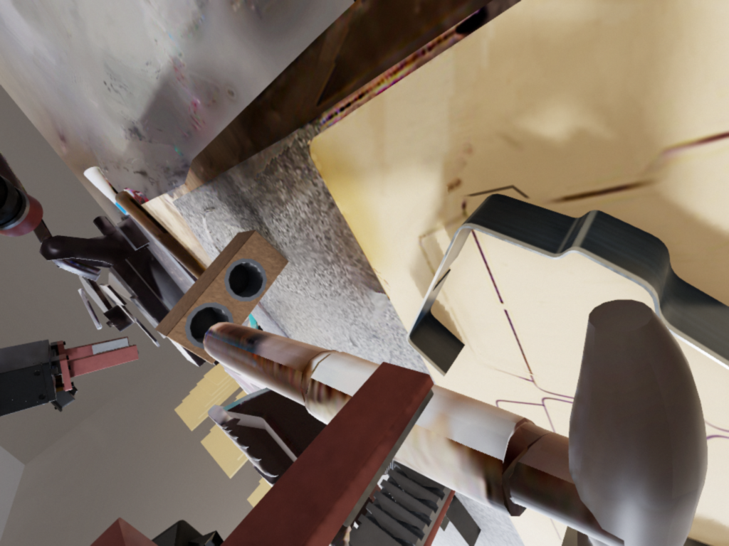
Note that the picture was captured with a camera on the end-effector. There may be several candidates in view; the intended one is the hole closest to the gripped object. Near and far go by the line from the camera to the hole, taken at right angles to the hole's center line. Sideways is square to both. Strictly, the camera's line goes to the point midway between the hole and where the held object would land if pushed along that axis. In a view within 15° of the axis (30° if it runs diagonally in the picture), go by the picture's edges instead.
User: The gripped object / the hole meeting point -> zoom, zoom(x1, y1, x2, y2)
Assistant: zoom(200, 270, 360, 430)
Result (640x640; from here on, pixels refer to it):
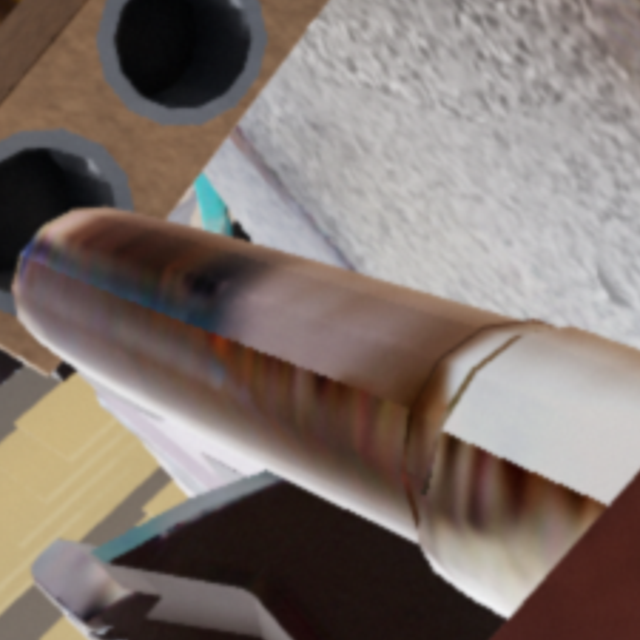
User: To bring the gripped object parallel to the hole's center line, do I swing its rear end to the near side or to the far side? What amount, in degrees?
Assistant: 0.4° to the far side
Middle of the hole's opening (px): (41, 221)
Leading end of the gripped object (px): (86, 278)
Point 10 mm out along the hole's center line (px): (59, 228)
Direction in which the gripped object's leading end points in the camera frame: [-0.67, -0.01, 0.74]
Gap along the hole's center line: 27 mm
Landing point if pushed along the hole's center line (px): (34, 255)
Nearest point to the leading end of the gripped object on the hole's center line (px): (93, 242)
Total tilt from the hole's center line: 0.6°
